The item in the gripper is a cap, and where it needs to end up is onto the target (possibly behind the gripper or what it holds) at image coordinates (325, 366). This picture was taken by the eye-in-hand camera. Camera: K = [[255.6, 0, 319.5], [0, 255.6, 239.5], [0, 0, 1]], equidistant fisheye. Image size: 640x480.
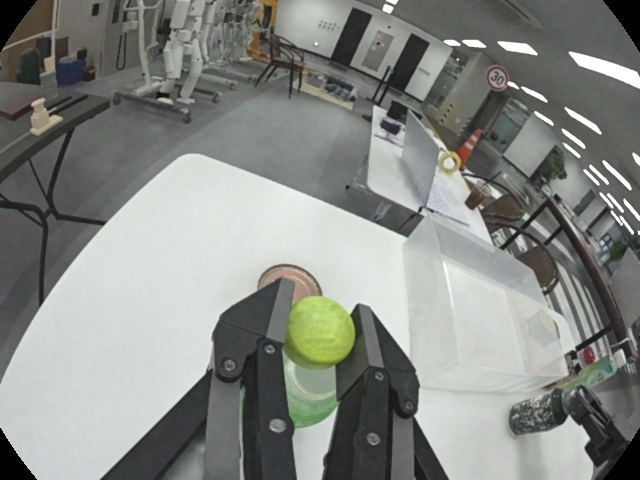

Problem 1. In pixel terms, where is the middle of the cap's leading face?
(313, 336)

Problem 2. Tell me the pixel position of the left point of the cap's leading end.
(278, 331)

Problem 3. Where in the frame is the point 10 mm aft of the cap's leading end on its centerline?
(321, 328)

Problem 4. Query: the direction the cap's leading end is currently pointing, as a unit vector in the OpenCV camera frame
[-0.33, 0.62, 0.71]

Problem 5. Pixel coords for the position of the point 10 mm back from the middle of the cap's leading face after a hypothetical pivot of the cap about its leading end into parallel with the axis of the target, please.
(321, 327)

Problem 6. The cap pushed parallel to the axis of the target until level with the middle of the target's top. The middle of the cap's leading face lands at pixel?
(301, 348)

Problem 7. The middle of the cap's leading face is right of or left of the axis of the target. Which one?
Left

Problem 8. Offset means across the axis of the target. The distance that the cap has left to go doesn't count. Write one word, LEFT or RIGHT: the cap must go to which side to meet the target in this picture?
RIGHT

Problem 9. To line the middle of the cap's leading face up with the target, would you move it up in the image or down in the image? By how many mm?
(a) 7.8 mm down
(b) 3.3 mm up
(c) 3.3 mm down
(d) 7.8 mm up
a

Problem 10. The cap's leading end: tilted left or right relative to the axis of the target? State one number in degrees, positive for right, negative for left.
1
